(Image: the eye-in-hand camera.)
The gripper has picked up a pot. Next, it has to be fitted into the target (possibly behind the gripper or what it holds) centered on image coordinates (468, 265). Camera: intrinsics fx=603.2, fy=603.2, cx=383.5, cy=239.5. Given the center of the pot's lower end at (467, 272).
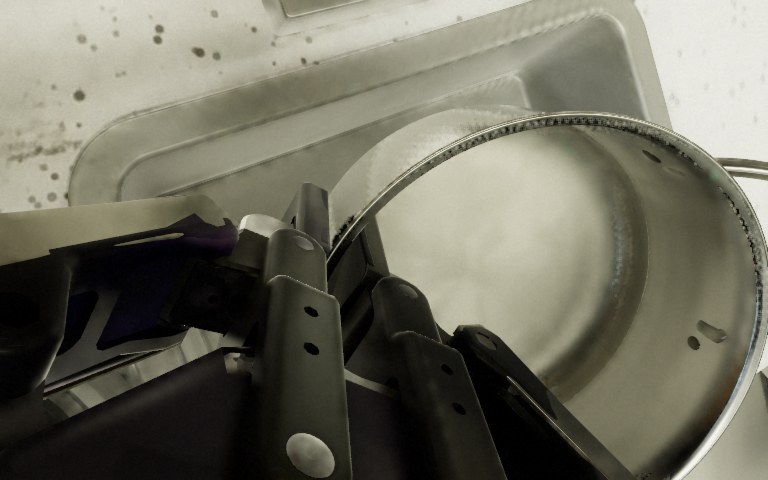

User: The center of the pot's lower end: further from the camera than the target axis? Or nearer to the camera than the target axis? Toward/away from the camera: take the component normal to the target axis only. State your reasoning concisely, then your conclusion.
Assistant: Leading end at (467, 272), target at (468, 265)
Gap along the axis ≈ 28.8 mm
Pushed straight in, it lands at (430, 267)
Its miss has a component of 38.1 px nearer to the camera
Scale that way ≈ 2.2 px/mm
Offset = 38.1 / 2.2 = 17.3 mm
Answer: nearer

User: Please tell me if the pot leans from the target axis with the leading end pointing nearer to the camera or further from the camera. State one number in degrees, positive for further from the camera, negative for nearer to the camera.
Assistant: 9

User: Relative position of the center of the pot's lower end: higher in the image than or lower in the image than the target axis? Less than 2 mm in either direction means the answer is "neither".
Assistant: lower

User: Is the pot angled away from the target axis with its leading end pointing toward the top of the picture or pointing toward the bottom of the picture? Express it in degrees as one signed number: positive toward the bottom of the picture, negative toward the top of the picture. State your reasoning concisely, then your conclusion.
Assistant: Leading end at (467, 272)
50 mm back along its center line: (525, 344)
If it were straight, that would be at (561, 285)
The difference has a component of 63.0 px toward the bottom of the picture
At about 3.66 px/mm, that's 63.0 / 3.66 = 17.2 mm
Its rear end leans asin(17.2 / 50) = 20° that way, so its leading end points toward the top of the picture
Answer: -20
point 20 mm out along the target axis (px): (496, 268)
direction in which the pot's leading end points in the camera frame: [-0.19, -0.34, 0.92]
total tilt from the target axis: 22°
